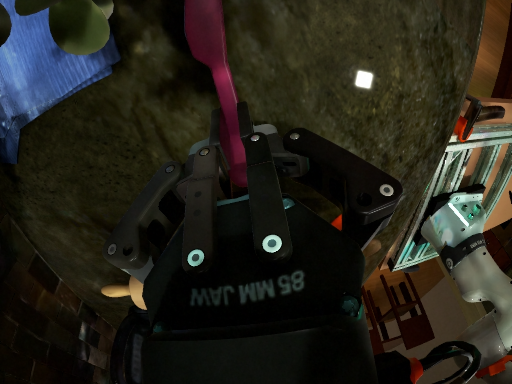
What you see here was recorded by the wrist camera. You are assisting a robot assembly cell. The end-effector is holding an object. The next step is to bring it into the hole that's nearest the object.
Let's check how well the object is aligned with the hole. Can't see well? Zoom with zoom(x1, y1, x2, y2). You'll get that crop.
zoom(160, 70, 320, 230)
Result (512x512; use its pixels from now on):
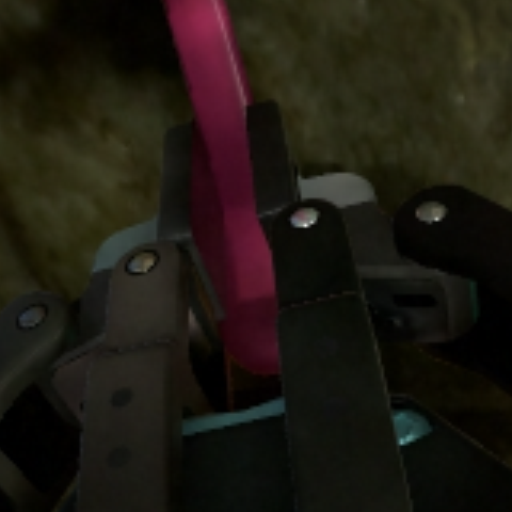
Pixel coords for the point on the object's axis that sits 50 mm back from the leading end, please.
(234, 192)
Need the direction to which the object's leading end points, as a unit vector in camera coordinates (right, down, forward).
[0.16, 0.74, 0.65]
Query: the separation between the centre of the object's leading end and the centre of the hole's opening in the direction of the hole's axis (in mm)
3.6 mm
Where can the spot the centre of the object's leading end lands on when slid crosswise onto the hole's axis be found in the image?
(242, 392)
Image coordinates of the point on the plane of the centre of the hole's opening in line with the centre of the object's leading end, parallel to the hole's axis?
(280, 383)
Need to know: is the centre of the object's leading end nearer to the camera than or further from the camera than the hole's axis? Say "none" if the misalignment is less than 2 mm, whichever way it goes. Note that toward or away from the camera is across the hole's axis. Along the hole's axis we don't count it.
Further
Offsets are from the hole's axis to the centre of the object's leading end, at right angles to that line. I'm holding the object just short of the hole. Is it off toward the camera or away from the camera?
It's off away from the camera.
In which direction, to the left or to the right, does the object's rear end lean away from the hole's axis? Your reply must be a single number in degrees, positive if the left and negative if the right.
1
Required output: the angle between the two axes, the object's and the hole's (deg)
1°
